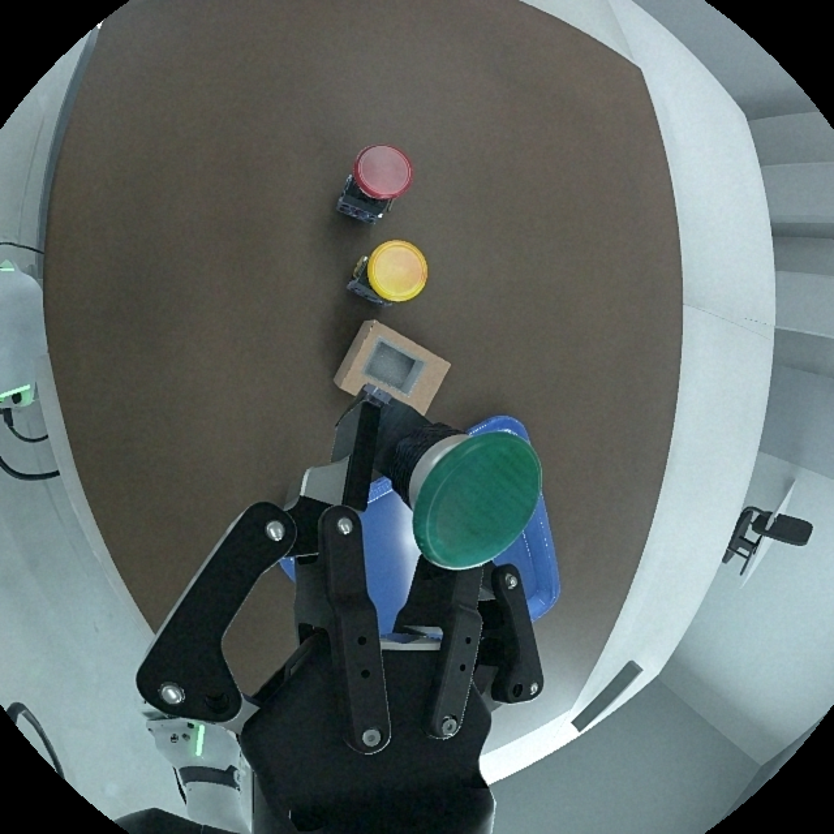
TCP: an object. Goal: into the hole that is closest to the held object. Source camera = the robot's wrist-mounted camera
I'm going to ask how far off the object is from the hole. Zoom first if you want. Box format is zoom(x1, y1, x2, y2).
zoom(230, 260, 600, 630)
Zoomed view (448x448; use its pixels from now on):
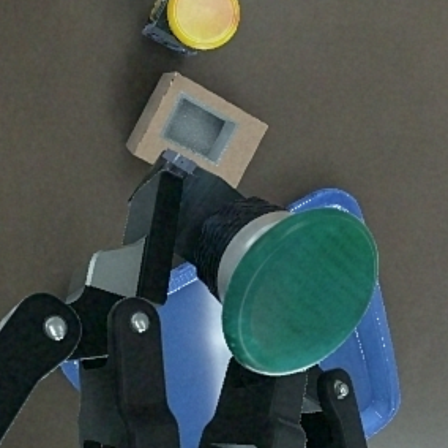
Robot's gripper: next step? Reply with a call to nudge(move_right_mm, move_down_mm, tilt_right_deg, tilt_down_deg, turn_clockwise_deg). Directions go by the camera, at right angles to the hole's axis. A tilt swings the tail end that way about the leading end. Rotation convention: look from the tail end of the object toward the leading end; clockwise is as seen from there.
nudge(37.7, -12.5, -5, -1, -11)
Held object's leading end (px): (181, 201)
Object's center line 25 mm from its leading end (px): (208, 224)
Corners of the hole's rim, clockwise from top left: (183, 94), (236, 124), (215, 163), (161, 135)
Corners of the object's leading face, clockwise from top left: (163, 148), (232, 203), (197, 250), (125, 200)
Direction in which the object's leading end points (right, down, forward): [-0.43, -0.25, 0.87]
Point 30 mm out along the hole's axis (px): (215, 135)
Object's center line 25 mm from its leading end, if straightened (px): (201, 224)
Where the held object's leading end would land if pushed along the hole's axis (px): (138, 154)
